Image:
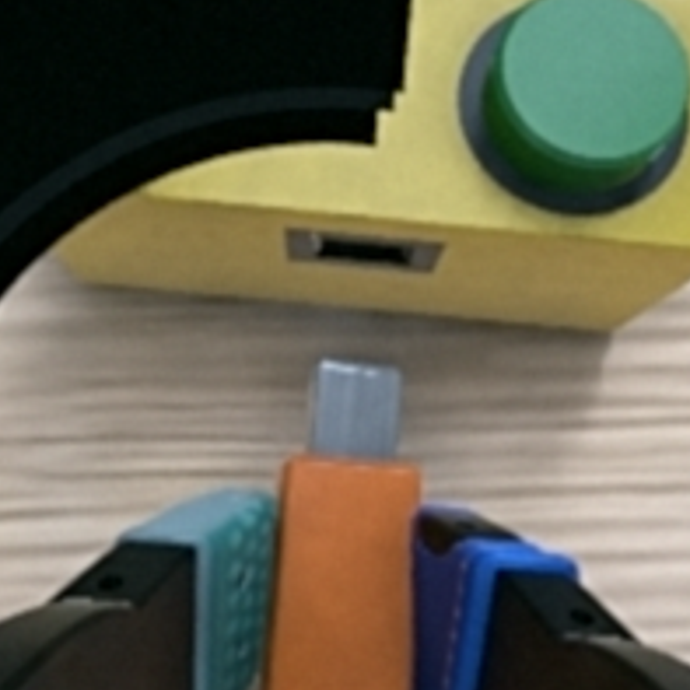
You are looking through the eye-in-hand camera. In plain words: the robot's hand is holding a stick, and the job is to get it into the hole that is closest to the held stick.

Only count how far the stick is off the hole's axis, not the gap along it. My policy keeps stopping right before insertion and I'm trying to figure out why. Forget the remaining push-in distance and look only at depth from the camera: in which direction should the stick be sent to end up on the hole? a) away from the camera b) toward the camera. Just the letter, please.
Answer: a
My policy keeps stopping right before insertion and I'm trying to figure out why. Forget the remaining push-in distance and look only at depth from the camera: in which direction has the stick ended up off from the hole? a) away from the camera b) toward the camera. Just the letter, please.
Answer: b
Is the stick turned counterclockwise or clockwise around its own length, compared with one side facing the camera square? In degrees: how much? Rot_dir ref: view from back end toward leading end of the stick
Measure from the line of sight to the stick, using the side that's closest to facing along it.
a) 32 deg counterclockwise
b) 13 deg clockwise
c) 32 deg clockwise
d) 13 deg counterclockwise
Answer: b
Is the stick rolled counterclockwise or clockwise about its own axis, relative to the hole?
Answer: Clockwise
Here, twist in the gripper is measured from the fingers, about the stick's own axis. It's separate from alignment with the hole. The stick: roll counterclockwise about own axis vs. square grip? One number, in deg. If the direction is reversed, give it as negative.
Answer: -11
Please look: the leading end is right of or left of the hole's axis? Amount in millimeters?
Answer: Right, 0.5 mm
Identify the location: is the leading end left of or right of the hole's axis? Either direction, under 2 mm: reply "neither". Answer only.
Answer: neither
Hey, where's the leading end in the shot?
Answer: [356, 365]
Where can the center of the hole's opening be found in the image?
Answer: [362, 252]
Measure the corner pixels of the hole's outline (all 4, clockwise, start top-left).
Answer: [315, 238], [412, 247], [405, 264], [314, 255]
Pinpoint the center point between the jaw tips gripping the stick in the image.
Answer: [338, 536]
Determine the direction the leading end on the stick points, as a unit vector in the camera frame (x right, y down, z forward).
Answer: [0.07, -0.98, 0.18]
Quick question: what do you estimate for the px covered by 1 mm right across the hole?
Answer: 6.4
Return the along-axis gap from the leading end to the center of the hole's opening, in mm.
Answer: 19.0 mm
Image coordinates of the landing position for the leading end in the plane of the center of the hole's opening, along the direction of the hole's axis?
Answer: [366, 242]
